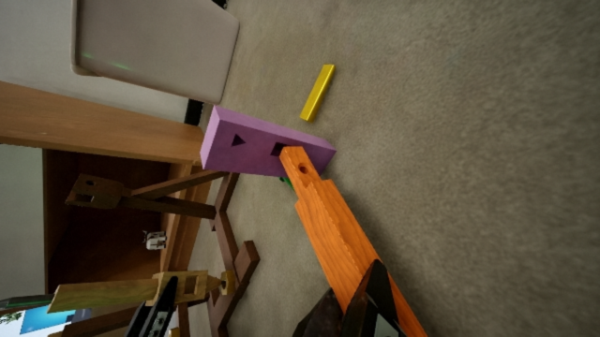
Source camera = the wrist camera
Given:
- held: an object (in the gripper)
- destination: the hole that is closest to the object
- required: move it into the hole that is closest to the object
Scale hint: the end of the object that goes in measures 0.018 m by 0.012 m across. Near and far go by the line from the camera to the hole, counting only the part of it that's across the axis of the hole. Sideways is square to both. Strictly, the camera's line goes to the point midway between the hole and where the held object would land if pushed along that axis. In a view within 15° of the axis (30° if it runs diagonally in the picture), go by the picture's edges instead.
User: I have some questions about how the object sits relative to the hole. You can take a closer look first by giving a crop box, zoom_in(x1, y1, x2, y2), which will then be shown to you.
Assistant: zoom_in(240, 110, 350, 220)
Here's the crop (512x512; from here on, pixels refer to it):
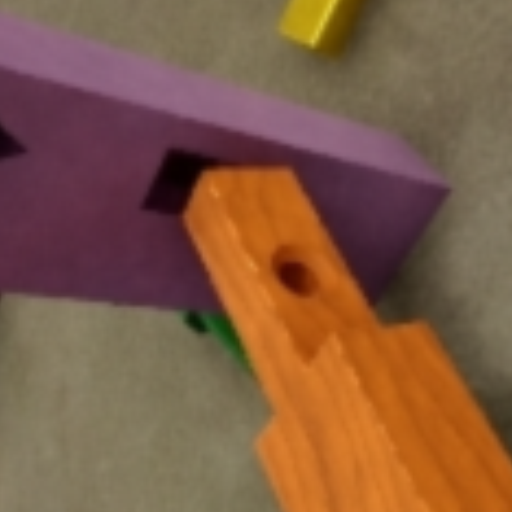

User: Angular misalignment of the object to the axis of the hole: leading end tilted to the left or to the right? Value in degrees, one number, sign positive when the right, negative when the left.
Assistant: 7

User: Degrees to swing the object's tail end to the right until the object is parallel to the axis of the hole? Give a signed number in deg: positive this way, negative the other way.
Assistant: 7

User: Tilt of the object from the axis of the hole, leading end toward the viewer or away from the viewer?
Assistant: Toward

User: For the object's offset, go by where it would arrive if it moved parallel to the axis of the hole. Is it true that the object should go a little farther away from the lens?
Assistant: No

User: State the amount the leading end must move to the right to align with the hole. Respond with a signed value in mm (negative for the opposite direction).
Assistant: -5.0

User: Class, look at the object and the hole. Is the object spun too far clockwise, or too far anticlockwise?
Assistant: anticlockwise

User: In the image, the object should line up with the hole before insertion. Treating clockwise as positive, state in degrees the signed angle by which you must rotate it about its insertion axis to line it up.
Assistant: +12°
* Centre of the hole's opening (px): (199, 188)
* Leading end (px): (236, 191)
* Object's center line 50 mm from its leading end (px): (359, 426)
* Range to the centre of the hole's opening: 16.2 cm
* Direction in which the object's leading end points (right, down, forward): [-0.40, -0.76, 0.52]
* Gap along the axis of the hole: 3.3 mm
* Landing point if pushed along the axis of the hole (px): (228, 181)
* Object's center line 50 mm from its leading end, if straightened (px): (381, 384)
